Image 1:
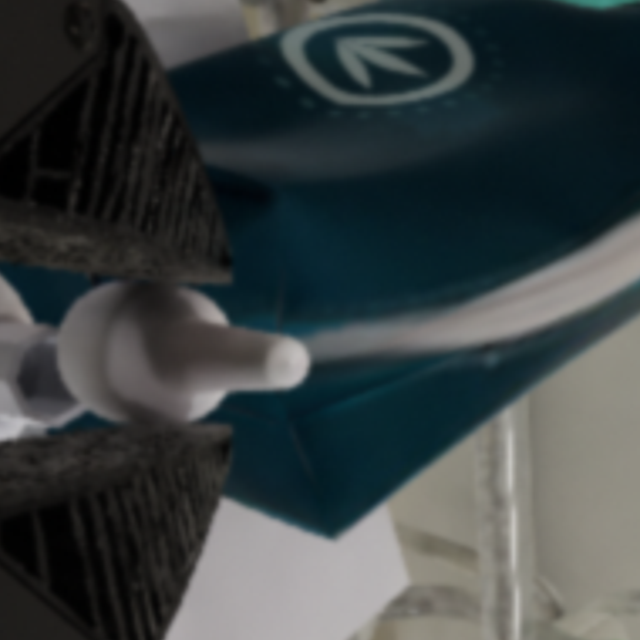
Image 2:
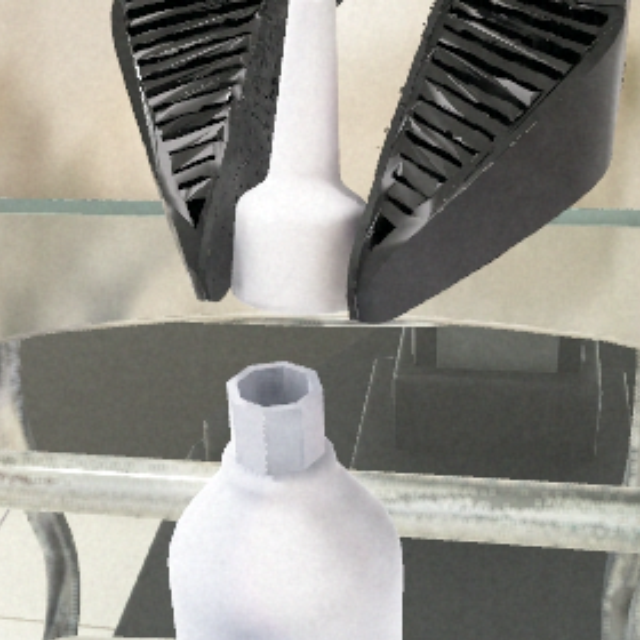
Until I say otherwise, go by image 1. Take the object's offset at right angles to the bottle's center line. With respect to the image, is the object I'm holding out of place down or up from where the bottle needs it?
up

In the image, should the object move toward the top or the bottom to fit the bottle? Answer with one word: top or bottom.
bottom

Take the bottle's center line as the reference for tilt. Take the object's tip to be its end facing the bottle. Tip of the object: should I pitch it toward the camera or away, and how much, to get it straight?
Toward, 13°

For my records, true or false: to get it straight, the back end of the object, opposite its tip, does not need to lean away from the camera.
False

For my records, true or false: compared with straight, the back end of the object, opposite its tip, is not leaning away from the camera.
True
